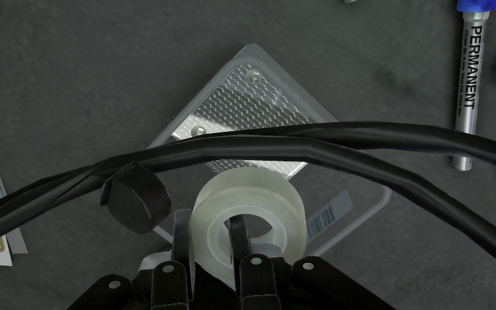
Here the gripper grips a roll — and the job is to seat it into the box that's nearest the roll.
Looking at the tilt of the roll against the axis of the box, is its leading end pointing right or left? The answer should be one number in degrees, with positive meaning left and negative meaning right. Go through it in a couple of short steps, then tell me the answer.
Leading end at (246, 216)
10 mm back along its center line: (245, 227)
If it were straight, that would be at (245, 228)
The difference has a component of 0.0 px right
At about 2.18 px/mm, that's 0.0 / 2.18 = 0.0 mm
Its rear end leans asin(0.0 / 10) = 0° that way
Final answer: 0
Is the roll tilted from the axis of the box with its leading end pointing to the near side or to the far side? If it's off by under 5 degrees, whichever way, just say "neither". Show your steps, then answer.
If it were straight, the roll would be seen about 34° from end-on
It's seen about 32° from end-on
Its rear end leans 34 - 32 = 2° to the near side, so its leading end points to the far side
Final answer: neither
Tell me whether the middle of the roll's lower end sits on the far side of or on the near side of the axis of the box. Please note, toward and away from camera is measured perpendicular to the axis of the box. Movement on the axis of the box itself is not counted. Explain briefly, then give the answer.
Leading end at (246, 216), box at (250, 193)
Gap along the axis ≈ 5.0 mm
Pushed straight in, it lands at (247, 210)
Its miss has a component of 16.6 px to the far side
Scale that way ≈ 1.76 px/mm
Offset = 16.6 / 1.76 = 9.4 mm
Final answer: Far side
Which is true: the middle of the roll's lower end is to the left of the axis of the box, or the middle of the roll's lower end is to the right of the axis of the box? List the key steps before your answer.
Leading end at (246, 216), box at (250, 193)
Gap along the axis ≈ 5.0 mm
Pushed straight in, it lands at (247, 210)
Its miss has a component of 1.8 px left
Scale that way ≈ 2.07 px/mm
Offset = 1.8 / 2.07 = 0.9 mm
Final answer: Left
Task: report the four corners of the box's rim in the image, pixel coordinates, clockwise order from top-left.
(244, 55), (392, 193), (254, 299), (113, 194)
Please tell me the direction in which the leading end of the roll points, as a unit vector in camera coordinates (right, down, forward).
[0.05, -0.42, 0.91]
